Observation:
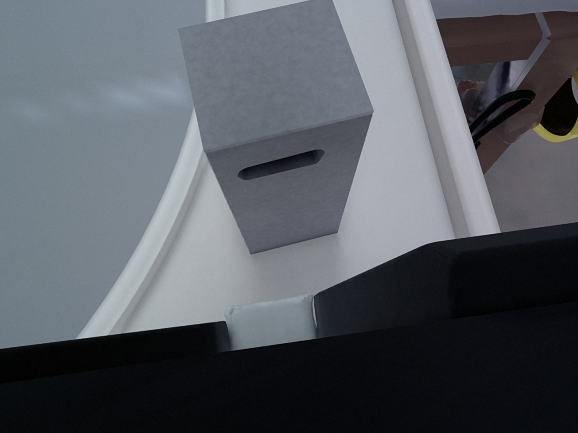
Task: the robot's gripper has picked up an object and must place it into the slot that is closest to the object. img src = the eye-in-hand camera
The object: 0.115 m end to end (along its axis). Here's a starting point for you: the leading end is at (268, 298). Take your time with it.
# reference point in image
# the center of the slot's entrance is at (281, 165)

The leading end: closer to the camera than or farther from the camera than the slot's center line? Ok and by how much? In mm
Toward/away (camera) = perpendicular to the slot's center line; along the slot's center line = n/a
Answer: 2.4 mm farther
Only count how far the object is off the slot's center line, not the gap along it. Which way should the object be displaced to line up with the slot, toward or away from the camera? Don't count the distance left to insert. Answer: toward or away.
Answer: toward
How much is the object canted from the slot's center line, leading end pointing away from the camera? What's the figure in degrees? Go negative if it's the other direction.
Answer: 4
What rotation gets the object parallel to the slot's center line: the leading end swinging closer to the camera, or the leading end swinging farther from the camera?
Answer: Closer
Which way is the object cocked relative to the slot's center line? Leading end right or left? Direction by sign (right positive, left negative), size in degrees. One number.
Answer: 6
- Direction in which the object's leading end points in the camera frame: [-0.13, -0.91, 0.40]
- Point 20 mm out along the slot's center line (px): (300, 233)
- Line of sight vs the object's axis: 77°
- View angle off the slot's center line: 64°
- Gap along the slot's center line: 33.7 mm
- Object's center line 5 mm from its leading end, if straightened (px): (272, 318)
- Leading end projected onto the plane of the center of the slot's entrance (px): (239, 179)
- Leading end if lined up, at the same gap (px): (314, 285)
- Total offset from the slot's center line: 12.2 mm
